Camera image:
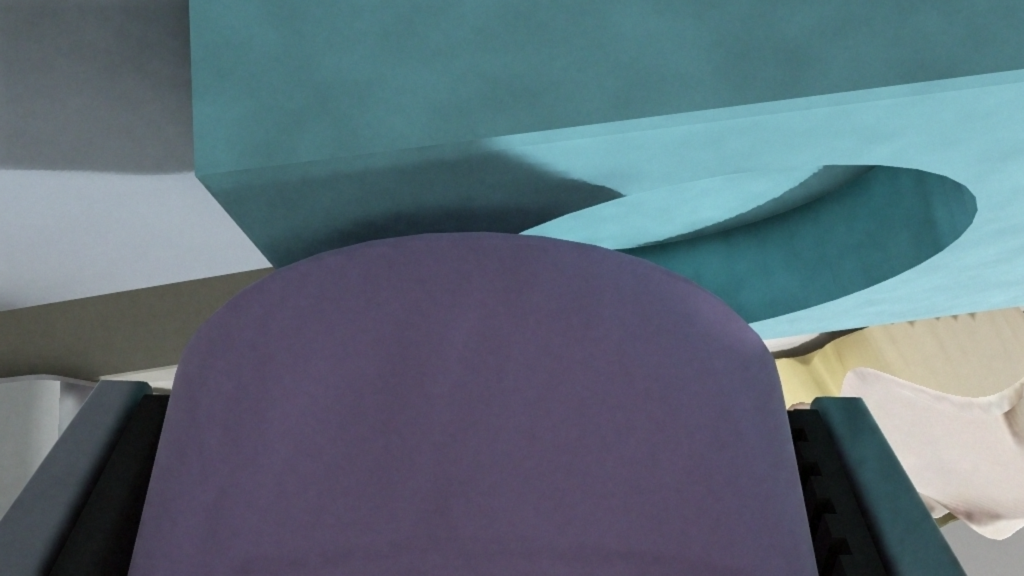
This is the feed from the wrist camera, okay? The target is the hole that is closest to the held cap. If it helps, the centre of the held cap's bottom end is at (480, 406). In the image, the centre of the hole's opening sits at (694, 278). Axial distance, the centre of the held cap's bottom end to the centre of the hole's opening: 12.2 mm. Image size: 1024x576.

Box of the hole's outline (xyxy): [435, 165, 975, 346]
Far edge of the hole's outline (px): (680, 336)
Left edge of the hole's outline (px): (439, 318)
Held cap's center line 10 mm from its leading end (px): (479, 504)
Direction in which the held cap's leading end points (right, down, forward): [0.00, -0.82, 0.58]
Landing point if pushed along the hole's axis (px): (466, 286)
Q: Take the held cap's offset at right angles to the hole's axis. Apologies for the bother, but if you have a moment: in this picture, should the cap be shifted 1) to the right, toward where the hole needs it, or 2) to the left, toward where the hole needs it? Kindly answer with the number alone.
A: 1
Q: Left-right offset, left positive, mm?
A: 23.6 mm
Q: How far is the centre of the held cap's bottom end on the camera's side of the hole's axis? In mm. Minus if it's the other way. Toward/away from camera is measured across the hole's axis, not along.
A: 10.3
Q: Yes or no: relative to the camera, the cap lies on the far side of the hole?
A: No
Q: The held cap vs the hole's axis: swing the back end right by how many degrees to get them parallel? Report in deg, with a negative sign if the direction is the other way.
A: 5
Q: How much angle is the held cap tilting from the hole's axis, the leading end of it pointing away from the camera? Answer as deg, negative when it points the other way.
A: 19
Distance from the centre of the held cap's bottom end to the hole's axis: 25.8 mm
